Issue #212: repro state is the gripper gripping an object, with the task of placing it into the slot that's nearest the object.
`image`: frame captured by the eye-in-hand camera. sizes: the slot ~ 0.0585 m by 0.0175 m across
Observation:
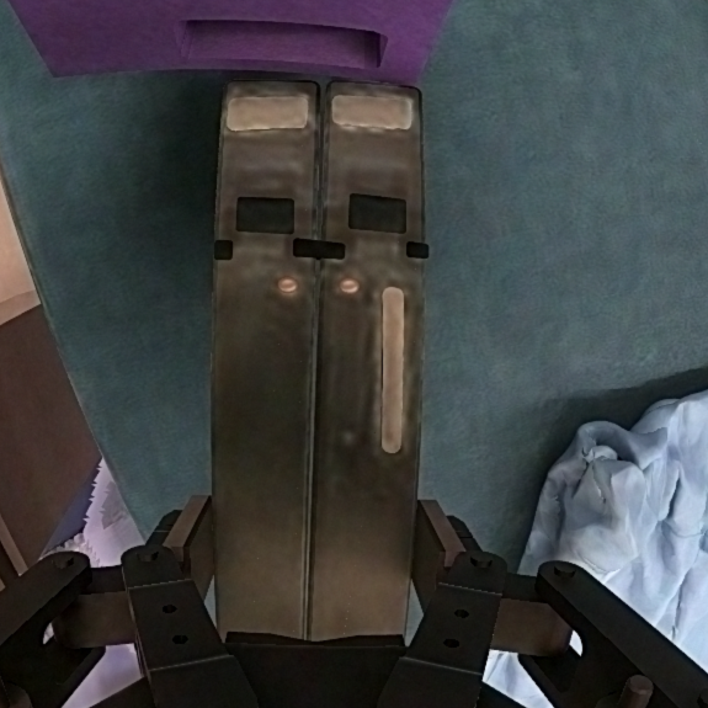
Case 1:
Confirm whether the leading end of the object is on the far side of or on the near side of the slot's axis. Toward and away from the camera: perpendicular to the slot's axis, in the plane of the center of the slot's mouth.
far side

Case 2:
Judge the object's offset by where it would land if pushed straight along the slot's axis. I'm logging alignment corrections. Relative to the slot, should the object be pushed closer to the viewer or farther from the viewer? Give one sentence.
It should be pushed closer to the viewer.

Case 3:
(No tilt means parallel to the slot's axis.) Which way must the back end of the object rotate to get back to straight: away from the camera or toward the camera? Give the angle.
Toward the camera, 8°

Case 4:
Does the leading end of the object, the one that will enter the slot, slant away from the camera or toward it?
toward

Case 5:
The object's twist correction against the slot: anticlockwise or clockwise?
The twist correction is clockwise.

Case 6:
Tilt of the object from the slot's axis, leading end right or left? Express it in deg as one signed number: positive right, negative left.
-3

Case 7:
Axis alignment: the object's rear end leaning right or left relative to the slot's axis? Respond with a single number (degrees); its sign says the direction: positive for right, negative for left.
3
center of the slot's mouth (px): (279, 42)
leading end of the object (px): (322, 89)
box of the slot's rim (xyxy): [171, 20, 390, 70]
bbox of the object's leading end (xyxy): [225, 77, 420, 106]
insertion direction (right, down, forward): [0.07, -1.00, -0.01]
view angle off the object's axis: 60 deg
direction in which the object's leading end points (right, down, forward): [0.03, -0.99, -0.15]
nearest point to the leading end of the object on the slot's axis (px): (277, 54)
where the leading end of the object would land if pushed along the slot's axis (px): (323, 76)
